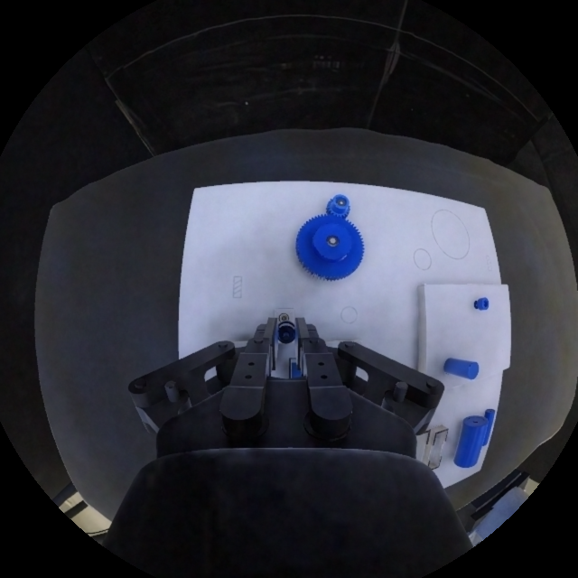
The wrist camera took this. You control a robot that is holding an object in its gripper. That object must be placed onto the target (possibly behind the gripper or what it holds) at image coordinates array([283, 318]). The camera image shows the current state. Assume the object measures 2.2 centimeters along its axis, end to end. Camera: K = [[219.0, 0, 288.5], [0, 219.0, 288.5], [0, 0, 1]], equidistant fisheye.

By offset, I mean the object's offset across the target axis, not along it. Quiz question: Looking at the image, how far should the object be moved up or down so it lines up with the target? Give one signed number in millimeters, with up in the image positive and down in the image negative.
+8.5 mm
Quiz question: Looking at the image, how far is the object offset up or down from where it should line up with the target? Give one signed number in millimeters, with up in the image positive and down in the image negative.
-8.5 mm
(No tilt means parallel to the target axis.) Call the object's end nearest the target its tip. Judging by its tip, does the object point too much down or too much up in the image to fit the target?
up
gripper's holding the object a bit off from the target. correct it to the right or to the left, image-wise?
to the left
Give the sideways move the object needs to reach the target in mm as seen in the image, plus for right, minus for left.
-2.1 mm
